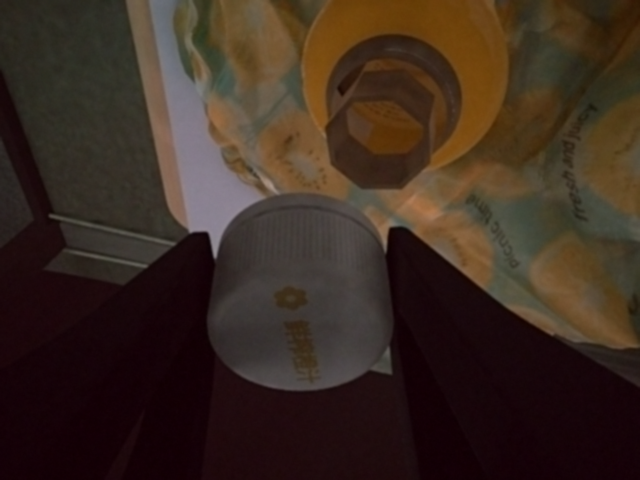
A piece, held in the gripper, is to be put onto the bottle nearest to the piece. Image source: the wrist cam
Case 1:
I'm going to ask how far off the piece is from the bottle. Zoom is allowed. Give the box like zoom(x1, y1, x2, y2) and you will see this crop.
zoom(150, 0, 540, 390)
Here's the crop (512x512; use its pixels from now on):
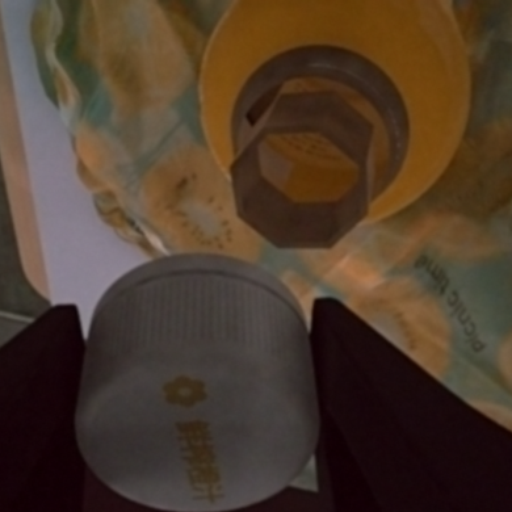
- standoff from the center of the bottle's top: 37 mm
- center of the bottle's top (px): (298, 190)
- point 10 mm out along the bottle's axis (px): (288, 218)
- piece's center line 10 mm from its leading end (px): (198, 391)
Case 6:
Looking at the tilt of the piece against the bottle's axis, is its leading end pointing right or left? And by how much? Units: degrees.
15° left
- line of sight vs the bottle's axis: 29°
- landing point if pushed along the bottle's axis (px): (254, 215)
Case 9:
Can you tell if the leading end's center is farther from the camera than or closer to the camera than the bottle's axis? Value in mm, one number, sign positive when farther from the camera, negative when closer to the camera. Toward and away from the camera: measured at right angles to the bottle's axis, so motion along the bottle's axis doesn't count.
8
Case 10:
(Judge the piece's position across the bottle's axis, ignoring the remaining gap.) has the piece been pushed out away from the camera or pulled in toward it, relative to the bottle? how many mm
pushed out away from the camera, 8 mm
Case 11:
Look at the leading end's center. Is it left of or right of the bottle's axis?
left
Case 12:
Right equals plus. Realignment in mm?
6 mm
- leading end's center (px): (199, 340)
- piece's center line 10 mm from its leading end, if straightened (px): (178, 388)
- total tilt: 15°
